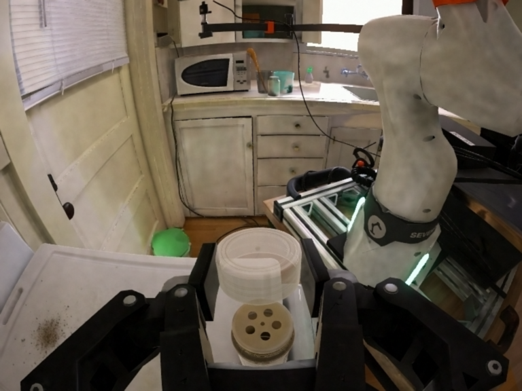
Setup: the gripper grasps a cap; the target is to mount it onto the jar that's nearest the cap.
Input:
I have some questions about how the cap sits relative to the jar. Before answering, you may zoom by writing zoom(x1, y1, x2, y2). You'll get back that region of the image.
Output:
zoom(160, 210, 320, 370)
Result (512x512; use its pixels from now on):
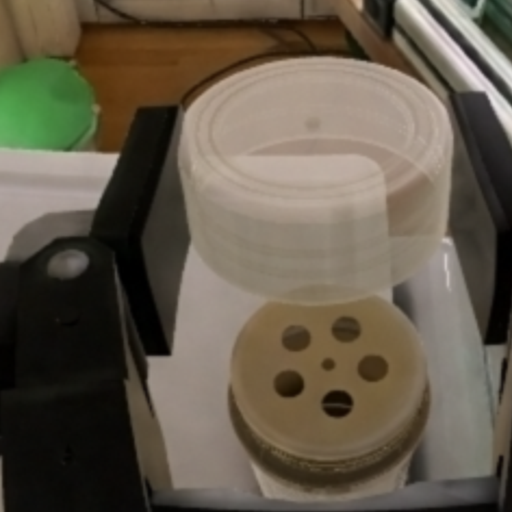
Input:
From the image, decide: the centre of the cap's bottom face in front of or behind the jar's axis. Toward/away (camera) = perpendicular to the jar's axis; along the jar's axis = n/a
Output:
Behind
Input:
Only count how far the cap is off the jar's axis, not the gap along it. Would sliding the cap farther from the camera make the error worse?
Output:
Yes
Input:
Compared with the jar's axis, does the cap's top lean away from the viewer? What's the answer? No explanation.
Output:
Yes
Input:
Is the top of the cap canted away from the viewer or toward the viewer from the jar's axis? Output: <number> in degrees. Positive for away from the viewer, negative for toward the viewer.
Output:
+14
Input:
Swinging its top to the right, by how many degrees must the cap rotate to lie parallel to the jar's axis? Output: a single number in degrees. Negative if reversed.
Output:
0
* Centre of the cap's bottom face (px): (317, 210)
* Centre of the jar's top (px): (328, 363)
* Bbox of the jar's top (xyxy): [230, 281, 426, 453]
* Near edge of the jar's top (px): (332, 455)
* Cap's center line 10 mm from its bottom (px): (315, 164)
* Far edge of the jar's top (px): (325, 280)
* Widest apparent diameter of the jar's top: 197 px
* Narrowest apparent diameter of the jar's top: 172 px
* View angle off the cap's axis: 49°
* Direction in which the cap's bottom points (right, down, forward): [0.03, 0.93, 0.38]
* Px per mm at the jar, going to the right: 5.0
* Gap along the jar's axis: 38 mm
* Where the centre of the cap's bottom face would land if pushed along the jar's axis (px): (322, 312)
